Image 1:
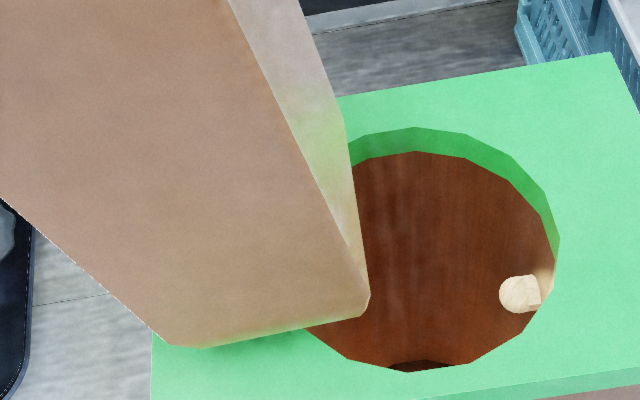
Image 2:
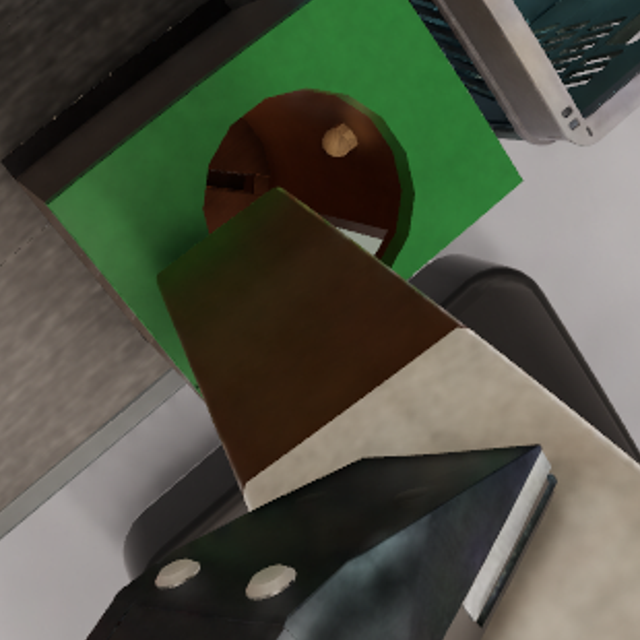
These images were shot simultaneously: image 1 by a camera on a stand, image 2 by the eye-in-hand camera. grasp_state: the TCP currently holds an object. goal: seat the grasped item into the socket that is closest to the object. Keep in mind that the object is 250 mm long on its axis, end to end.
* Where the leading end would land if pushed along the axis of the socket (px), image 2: [244, 279]
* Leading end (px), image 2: [256, 285]
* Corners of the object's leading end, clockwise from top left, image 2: [161, 268], [267, 189], [346, 301], [244, 376]
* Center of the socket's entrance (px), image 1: [410, 237]
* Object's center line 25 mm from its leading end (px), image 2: [274, 309]
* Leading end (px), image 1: [275, 250]
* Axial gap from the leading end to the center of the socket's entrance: 12.0 mm
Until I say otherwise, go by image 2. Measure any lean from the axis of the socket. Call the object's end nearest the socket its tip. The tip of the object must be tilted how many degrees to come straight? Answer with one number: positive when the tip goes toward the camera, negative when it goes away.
+3°
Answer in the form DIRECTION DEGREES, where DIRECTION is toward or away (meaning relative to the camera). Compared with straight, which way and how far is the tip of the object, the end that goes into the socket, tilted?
away 3
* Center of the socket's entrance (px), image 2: [312, 201]
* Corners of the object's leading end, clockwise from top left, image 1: [196, 193], [345, 157], [369, 317], [198, 353]
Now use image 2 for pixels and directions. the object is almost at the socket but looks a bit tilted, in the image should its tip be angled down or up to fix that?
its tip should be angled down.
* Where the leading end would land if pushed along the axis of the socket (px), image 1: [284, 276]
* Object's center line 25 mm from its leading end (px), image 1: [235, 189]
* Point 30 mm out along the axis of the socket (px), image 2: [350, 209]
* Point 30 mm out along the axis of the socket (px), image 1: [405, 158]
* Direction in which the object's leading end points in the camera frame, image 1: [0.26, 0.52, 0.81]
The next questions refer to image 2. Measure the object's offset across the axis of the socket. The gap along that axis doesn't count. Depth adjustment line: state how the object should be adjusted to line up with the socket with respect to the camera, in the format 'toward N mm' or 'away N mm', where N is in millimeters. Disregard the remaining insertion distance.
away 12.1 mm
